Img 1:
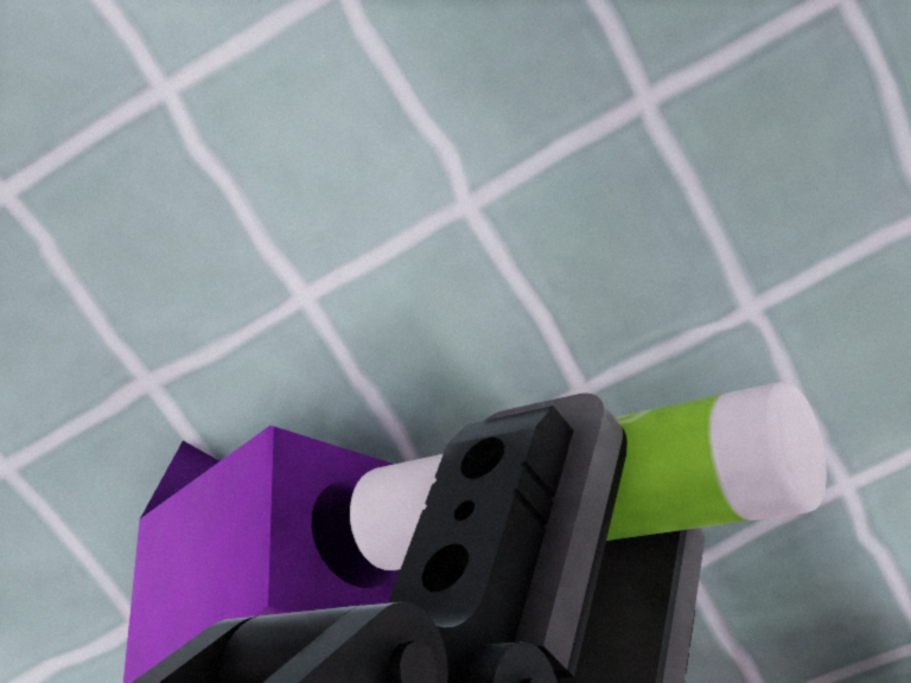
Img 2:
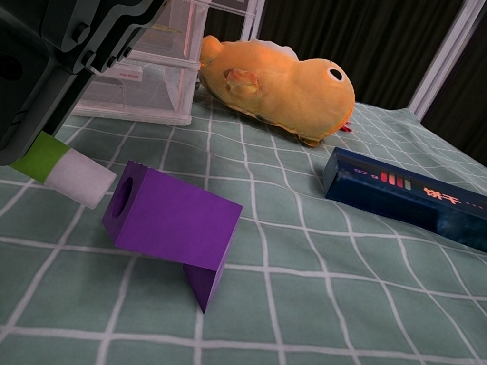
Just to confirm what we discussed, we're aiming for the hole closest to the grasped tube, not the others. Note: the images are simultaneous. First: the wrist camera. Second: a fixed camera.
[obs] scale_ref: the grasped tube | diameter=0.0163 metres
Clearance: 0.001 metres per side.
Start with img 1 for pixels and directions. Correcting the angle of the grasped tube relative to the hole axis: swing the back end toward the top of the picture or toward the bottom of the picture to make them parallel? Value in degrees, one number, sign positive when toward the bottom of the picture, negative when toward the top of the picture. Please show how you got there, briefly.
Leading end at [382, 519]
50 mm back along its center line: [659, 470]
If it were straight, that would be at [613, 390]
The difference has a component of 93.3 px toward the bottom of the picture
At about 7.59 px/mm, that's 93.3 / 7.59 = 12.3 mm
Its back end leans asin(12.3 / 50) = 14° that way, so its leading end points toward the top of the picture
=> -14
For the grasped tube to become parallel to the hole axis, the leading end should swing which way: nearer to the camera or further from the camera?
further
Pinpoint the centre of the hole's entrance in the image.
[357, 533]
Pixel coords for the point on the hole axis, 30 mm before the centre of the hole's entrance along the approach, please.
[479, 465]
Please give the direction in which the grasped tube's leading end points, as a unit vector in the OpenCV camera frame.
[-0.78, 0.23, 0.58]
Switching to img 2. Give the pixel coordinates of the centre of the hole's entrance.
[122, 197]
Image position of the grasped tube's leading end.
[105, 192]
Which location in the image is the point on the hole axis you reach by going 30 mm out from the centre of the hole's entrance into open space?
[38, 169]
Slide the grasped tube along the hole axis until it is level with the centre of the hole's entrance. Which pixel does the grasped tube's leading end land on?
[122, 197]
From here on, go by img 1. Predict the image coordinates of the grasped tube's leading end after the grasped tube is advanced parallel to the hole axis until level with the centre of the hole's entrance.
[357, 533]
